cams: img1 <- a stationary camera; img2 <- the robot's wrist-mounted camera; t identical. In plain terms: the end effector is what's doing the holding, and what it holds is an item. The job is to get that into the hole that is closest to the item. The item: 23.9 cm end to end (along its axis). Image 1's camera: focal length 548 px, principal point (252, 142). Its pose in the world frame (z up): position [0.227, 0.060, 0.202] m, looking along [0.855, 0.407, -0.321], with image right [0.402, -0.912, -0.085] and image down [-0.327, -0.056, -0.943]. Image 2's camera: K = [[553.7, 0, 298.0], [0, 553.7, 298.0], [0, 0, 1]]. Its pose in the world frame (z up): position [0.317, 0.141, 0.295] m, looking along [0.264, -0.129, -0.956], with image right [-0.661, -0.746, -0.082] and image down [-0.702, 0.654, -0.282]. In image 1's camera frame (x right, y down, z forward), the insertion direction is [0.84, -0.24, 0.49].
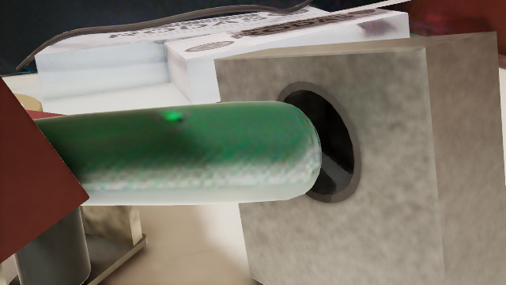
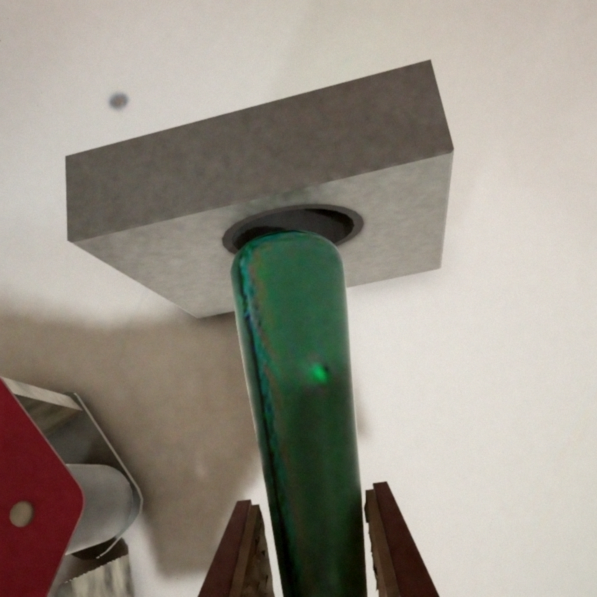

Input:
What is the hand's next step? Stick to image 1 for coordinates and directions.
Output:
Tilt the item's tail end 11° toward the bottom of the picture and 4° away from the viewer, pivoting on its leading end. Shift the item 4 mm toward the viewer. Then guide it straight in.
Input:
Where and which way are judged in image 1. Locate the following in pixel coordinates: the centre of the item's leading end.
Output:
(294, 150)
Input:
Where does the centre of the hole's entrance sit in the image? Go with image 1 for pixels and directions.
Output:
(312, 143)
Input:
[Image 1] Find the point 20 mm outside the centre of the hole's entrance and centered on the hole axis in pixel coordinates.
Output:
(256, 160)
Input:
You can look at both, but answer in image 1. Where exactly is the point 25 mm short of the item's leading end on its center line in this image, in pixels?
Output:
(220, 154)
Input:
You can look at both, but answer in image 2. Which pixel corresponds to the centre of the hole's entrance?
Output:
(293, 234)
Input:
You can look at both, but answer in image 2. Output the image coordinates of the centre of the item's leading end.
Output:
(285, 253)
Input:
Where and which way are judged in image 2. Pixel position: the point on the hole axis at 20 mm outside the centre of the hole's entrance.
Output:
(303, 300)
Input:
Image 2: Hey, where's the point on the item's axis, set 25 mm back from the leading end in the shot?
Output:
(294, 331)
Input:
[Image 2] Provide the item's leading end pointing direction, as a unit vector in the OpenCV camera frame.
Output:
[-0.11, -0.87, 0.49]
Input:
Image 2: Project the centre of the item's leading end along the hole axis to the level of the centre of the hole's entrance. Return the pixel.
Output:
(282, 238)
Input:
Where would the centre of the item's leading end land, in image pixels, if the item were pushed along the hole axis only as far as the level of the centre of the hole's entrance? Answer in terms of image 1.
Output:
(306, 146)
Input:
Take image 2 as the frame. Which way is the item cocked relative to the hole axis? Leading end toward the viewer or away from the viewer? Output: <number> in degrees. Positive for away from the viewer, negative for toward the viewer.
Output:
12
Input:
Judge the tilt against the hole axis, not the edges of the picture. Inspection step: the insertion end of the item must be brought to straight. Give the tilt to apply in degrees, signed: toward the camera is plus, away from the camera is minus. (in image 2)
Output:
12°
